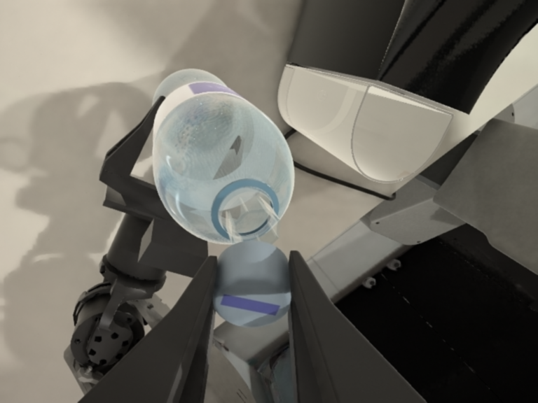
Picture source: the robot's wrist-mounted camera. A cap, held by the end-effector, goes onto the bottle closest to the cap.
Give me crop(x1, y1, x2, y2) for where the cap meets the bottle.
crop(170, 180, 310, 320)
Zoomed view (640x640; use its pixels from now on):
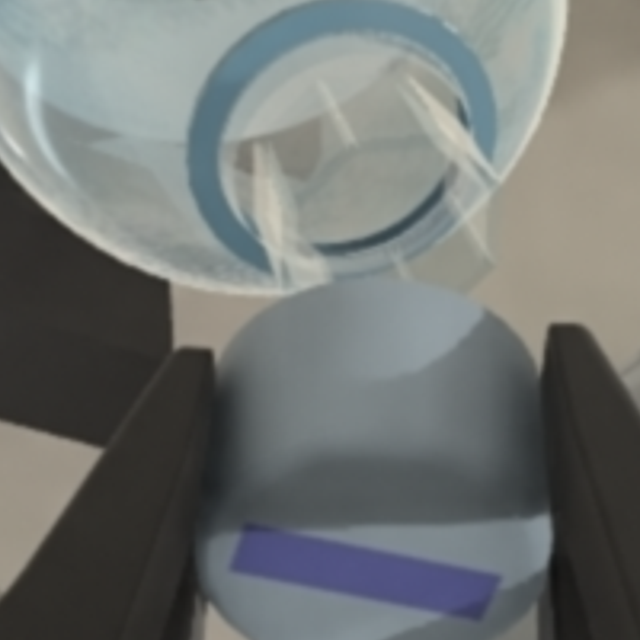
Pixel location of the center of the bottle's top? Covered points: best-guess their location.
(393, 238)
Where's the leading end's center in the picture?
(376, 406)
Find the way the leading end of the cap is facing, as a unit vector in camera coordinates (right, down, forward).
[-0.03, -0.55, 0.84]
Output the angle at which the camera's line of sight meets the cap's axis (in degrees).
44.3 deg
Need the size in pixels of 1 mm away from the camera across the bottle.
8.9
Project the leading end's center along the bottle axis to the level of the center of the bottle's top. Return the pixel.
(336, 308)
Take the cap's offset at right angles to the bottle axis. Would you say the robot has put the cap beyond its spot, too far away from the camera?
Yes
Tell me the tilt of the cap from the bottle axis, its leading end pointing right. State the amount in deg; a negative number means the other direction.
16.6
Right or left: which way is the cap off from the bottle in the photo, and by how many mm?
Left, 7.6 mm
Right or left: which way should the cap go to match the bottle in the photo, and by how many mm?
Right, 7.6 mm
